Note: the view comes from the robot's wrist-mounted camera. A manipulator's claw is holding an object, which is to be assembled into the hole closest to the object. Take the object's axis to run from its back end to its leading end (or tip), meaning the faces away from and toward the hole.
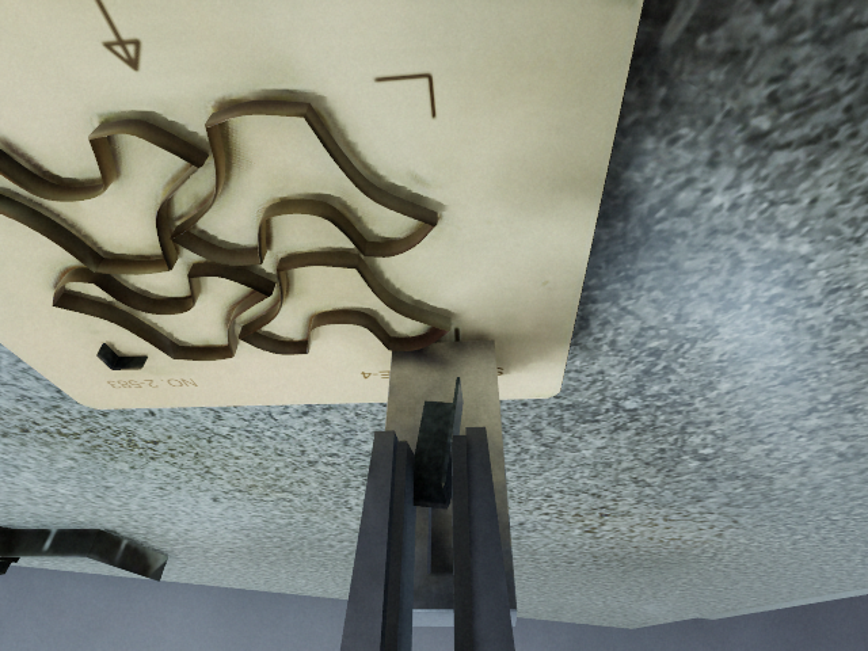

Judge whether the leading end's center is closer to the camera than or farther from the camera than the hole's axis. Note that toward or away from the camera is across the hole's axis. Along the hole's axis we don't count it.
Farther

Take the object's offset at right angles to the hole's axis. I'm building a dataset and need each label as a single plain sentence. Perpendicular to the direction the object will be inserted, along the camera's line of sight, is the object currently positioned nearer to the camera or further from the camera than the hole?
It is positioned further from the camera.

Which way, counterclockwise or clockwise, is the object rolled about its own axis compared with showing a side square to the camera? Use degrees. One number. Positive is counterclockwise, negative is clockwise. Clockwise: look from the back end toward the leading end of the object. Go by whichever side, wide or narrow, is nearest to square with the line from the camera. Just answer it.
-22

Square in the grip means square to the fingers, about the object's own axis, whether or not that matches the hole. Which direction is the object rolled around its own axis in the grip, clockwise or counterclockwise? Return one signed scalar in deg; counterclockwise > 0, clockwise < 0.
-8

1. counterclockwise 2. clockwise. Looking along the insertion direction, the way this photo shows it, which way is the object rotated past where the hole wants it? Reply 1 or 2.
2

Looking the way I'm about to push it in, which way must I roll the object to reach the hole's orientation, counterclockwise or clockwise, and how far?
Counterclockwise, 8°.

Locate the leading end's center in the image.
[436, 452]

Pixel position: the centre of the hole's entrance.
[451, 515]

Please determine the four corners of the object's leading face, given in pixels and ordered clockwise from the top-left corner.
[425, 402], [463, 405], [450, 510], [405, 505]

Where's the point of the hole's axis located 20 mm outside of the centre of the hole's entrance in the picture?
[444, 487]

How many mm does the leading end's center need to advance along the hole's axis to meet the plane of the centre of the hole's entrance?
31.6 mm

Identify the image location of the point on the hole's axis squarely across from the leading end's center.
[439, 468]

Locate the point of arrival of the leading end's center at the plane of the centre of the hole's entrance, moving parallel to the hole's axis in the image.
[449, 501]

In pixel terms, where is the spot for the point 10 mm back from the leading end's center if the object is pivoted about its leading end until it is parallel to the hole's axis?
[431, 431]

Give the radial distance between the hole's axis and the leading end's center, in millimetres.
3.8 mm
